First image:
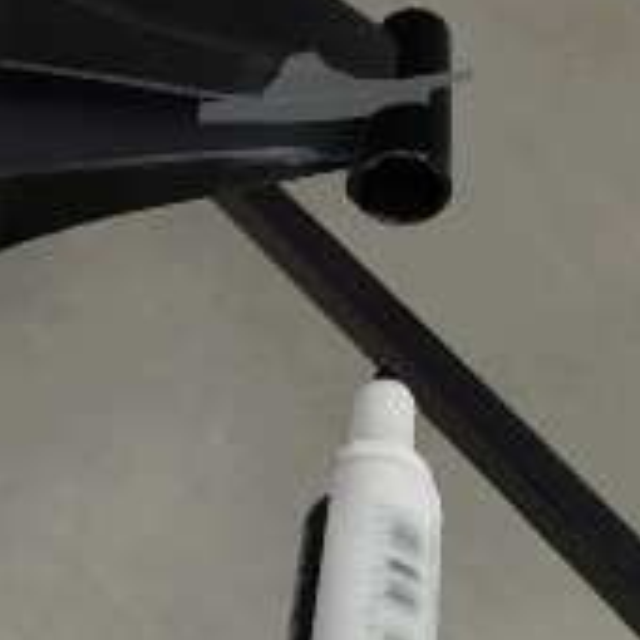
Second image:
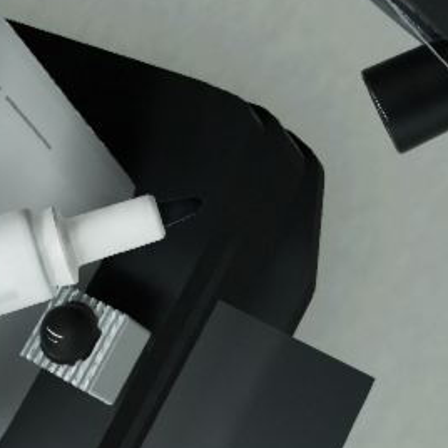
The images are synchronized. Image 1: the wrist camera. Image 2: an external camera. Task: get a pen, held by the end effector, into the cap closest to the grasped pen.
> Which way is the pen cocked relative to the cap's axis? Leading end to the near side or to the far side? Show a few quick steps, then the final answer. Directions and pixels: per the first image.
Leading end at (388, 366)
30 mm back along its center line: (372, 524)
If it were straight, that would be at (375, 568)
The difference has a component of 36.2 px to the near side
At about 4.88 px/mm, that's 36.2 / 4.88 = 7.4 mm
Its back end leans asin(7.4 / 30) = 14° that way, so its leading end points to the far side
So: Far side

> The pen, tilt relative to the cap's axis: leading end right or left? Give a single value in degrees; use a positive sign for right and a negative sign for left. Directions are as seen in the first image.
1

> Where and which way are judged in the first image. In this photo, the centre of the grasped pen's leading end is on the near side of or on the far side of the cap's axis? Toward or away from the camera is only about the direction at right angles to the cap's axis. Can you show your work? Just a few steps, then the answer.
The first image: leading end at (388, 366), cap at (400, 190)
The second image: leading end at (202, 201), cap at (379, 113)
Let g be the gap along the axis, d the offset away from the first image's camera, and s the offset to the right in the first image
s ≈ 0.1 mm
In the first image it looks 22.2 mm out along the axis: 0.68 g + 0.74 d = 22.2
In the second image it looks 31.1 mm out along the axis: 1.0 g + 0.02 d - 0.01 s = 31.1
Solving: g = 31.1 mm, d = 1.4 mm
So: Far side
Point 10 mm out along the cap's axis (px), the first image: (396, 240)
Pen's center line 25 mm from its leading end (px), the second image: (51, 248)
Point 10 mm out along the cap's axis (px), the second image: (320, 140)
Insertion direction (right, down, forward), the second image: [0.89, -0.43, -0.14]
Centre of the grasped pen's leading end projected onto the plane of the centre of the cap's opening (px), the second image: (381, 118)
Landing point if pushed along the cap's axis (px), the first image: (400, 198)
